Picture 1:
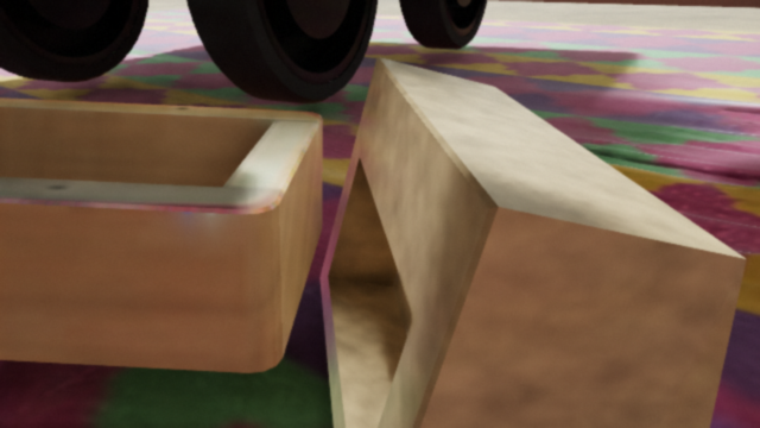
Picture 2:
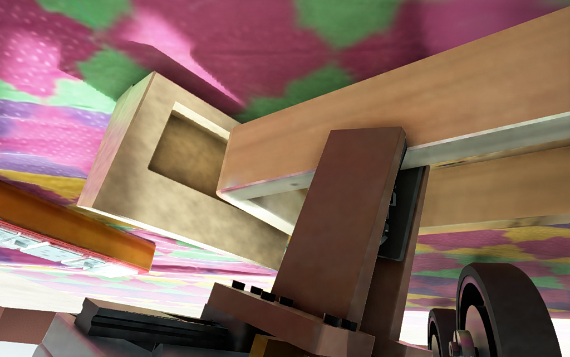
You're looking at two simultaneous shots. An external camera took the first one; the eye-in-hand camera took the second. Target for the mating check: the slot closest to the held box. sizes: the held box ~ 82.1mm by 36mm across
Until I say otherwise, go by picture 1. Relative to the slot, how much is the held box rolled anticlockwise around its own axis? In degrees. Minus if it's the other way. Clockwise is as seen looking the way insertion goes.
-1

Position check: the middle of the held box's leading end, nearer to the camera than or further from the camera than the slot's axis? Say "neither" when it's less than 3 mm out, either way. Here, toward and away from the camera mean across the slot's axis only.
further

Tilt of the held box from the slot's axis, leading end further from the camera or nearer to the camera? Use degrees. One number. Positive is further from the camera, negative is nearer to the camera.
-14

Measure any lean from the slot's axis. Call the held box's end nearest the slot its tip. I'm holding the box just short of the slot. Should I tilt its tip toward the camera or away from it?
Away from the camera.

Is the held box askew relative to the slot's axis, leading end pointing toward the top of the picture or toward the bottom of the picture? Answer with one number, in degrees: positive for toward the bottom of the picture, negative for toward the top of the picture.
-8

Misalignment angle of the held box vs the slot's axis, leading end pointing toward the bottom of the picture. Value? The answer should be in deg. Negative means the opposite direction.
-8

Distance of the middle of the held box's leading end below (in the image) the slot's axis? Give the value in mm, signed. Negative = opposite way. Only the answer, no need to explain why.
-14.9

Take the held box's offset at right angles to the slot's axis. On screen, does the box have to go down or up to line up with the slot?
Down
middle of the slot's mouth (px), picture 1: (357,290)
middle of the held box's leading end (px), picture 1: (305,217)
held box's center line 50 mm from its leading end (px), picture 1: (111,208)
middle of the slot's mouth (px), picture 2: (229,168)
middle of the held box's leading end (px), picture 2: (269,192)
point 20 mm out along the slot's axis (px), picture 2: (248,166)
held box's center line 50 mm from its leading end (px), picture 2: (347,177)
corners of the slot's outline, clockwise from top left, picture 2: (175,101), (291,168), (274,224), (146,168)
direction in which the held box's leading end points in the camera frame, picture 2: [-0.79, 0.17, 0.59]
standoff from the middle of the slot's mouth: 12.8 mm
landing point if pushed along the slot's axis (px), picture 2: (257,192)
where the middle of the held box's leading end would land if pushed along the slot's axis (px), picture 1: (354,227)

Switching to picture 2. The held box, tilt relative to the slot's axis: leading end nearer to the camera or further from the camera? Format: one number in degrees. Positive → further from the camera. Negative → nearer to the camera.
-14

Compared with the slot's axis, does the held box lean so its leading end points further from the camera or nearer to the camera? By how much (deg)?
nearer, 14°
